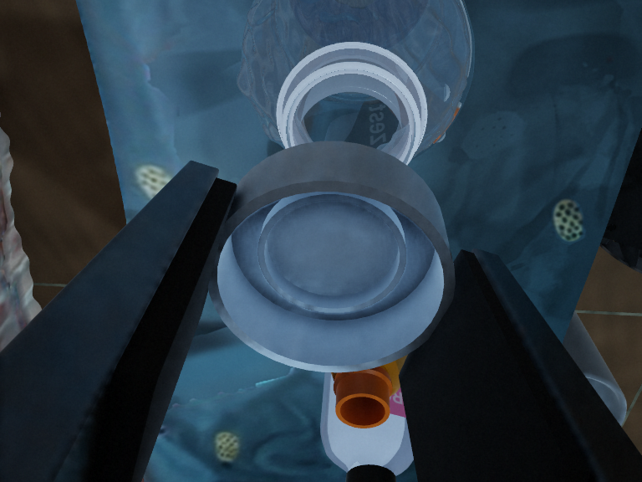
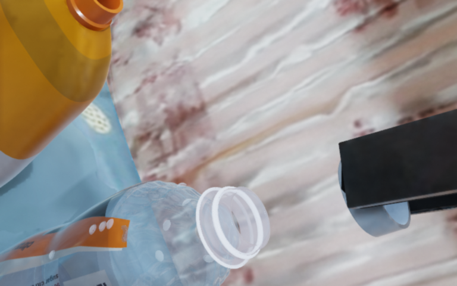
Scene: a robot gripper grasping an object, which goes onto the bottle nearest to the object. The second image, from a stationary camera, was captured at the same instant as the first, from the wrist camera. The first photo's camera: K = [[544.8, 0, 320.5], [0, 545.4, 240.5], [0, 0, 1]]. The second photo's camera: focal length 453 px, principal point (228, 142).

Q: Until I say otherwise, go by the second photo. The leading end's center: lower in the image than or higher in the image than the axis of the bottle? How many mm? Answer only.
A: lower, 8.1 mm
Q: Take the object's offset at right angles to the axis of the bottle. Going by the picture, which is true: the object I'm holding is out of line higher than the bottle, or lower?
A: lower
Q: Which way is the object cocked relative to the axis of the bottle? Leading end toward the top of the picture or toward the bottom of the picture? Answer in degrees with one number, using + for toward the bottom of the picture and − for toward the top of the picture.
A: 0.3
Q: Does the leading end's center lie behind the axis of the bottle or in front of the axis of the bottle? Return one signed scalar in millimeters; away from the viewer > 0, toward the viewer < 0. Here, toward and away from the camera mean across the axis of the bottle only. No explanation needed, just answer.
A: 2.0
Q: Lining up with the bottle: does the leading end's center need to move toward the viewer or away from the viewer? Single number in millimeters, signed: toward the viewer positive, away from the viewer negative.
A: 2.0
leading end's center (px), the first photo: (332, 238)
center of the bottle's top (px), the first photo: (349, 143)
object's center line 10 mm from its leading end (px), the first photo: (329, 279)
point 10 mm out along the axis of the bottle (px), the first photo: (348, 162)
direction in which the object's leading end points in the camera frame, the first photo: [0.06, -0.58, 0.81]
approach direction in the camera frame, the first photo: [0.07, -0.58, 0.82]
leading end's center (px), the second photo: (360, 195)
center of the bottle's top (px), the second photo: (250, 217)
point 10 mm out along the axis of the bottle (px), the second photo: (267, 210)
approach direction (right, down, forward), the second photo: [-0.74, 0.39, 0.55]
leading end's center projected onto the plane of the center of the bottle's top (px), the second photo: (258, 233)
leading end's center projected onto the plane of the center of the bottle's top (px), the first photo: (344, 111)
